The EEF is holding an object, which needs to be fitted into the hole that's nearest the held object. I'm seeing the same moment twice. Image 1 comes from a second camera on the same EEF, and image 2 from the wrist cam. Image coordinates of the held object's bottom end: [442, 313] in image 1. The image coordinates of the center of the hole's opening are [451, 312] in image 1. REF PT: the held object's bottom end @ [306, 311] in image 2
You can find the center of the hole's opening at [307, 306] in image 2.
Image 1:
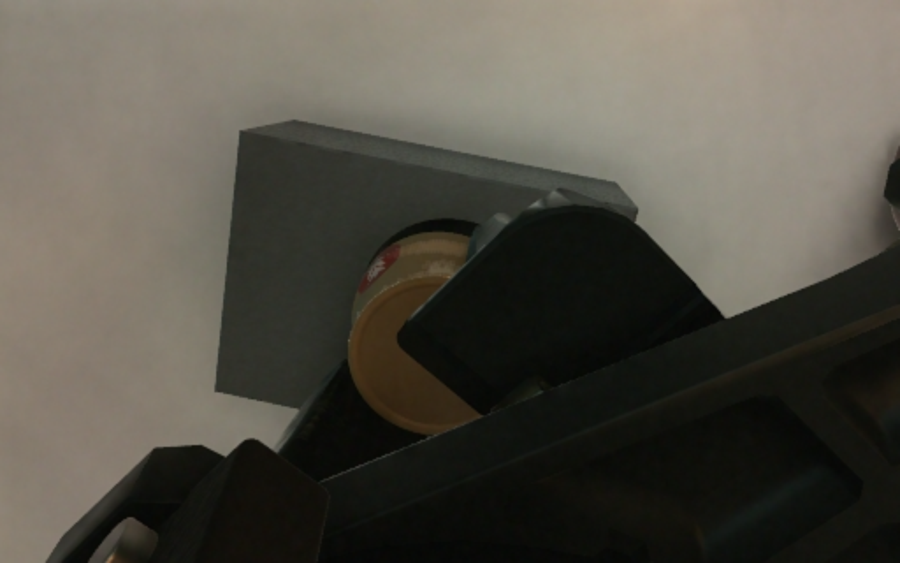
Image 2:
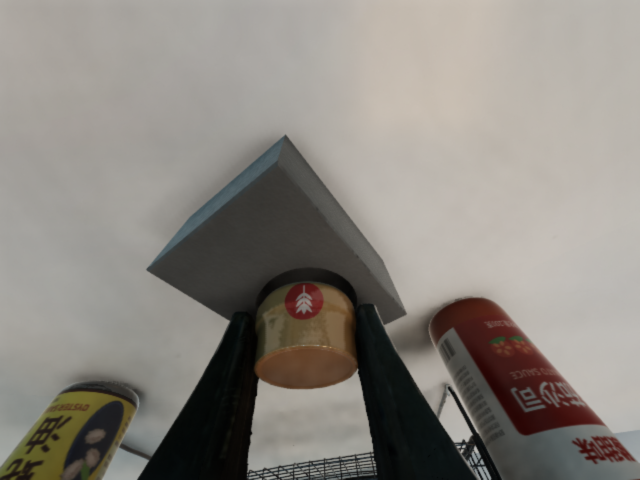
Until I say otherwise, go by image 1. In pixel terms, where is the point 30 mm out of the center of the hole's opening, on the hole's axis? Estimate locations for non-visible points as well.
[434, 366]
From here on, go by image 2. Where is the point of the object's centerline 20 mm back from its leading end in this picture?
[306, 366]
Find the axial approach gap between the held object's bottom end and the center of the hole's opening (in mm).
3.8 mm
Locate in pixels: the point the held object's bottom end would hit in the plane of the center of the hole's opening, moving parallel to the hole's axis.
[306, 303]
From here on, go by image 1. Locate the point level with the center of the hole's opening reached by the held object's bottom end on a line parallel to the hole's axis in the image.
[444, 307]
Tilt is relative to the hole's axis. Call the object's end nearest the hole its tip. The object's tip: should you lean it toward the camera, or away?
away
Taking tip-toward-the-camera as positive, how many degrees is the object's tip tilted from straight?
3 degrees
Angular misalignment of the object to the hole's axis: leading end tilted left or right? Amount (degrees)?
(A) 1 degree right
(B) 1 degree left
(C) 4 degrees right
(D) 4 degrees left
D
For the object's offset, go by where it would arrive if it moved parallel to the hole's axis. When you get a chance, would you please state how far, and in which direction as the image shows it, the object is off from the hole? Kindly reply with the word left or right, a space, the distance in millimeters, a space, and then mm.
left 1.6 mm
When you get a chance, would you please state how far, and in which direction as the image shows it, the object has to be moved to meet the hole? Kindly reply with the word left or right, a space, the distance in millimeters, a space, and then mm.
right 1.6 mm
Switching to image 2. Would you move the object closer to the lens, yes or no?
No
